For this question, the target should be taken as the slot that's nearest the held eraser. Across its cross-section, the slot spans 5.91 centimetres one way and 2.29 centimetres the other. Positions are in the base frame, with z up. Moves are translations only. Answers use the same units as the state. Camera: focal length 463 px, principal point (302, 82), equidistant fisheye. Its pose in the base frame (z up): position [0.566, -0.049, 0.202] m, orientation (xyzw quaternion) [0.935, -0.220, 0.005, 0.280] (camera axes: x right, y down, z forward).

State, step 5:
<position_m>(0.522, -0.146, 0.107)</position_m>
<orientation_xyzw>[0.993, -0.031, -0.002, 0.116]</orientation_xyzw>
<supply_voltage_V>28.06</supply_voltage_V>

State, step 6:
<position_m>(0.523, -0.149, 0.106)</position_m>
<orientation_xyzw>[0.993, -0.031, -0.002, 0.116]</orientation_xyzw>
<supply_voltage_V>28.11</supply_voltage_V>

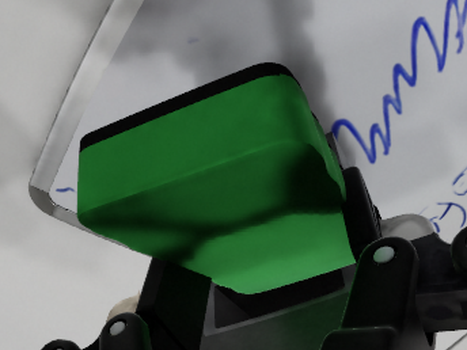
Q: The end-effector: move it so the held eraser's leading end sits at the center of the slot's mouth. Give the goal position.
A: (0.504, -0.159, 0.109)

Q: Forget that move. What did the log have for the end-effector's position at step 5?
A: (0.522, -0.146, 0.107)

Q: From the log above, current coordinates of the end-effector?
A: (0.523, -0.149, 0.106)
